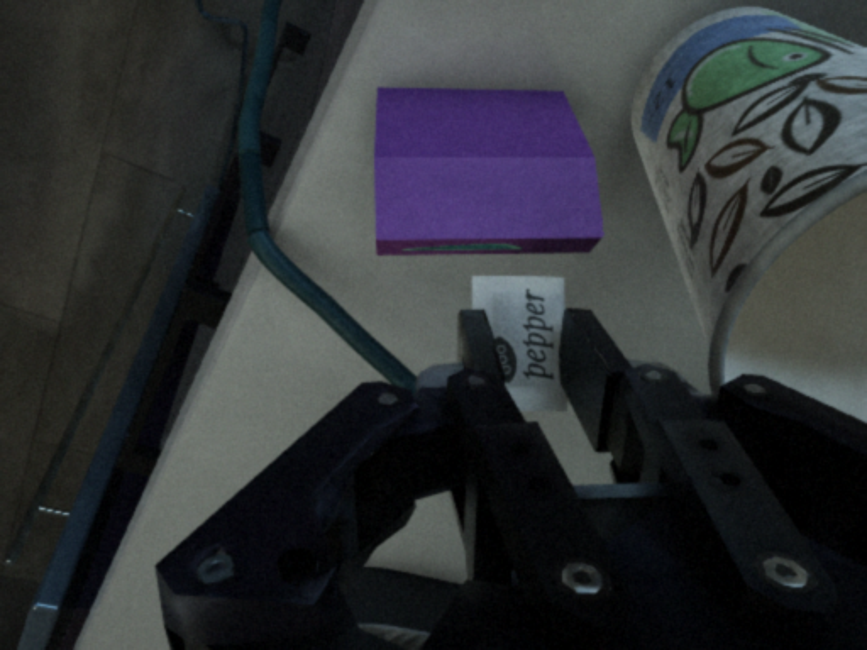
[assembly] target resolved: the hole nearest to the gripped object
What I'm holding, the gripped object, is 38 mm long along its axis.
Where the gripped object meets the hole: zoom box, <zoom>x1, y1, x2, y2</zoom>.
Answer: <zoom>340, 160, 680, 500</zoom>
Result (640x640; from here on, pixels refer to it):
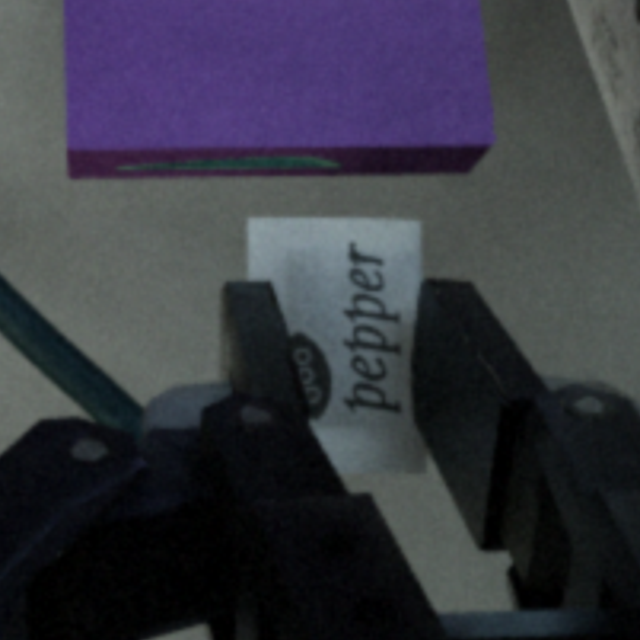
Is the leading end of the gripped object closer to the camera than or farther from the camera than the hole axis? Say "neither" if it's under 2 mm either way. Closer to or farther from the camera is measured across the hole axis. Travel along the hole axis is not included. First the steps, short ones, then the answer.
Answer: Leading end at (335, 218), hole at (230, 162)
Gap along the axis ≈ 6.4 mm
Pushed straight in, it lands at (331, 178)
Its miss has a component of 24.1 px farther from the camera
Scale that way ≈ 2.44 px/mm
Offset = 24.1 / 2.44 = 9.9 mm
So: Farther
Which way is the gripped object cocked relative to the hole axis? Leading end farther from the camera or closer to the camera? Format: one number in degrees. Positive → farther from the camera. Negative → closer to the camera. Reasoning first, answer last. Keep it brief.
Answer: If it were straight, the gripped object would be seen about 71° from end-on
It's seen about 78° from end-on
Its rear end leans 78 - 71 = 7° farther from the camera, so its leading end points closer to the camera
So: -7
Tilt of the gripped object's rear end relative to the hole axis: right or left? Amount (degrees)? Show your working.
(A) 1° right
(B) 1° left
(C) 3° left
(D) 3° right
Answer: Leading end at (335, 218)
30 mm back along its center line: (339, 418)
If it were straight, that would be at (350, 415)
The difference has a component of 10.8 px left
At about 6.88 px/mm, that's 10.8 / 6.88 = 1.6 mm
Its rear end leans asin(1.6 / 30) = 3° that way, so its leading end points right
So: C
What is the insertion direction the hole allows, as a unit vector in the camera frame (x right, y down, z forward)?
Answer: [-0.04, -0.97, 0.26]
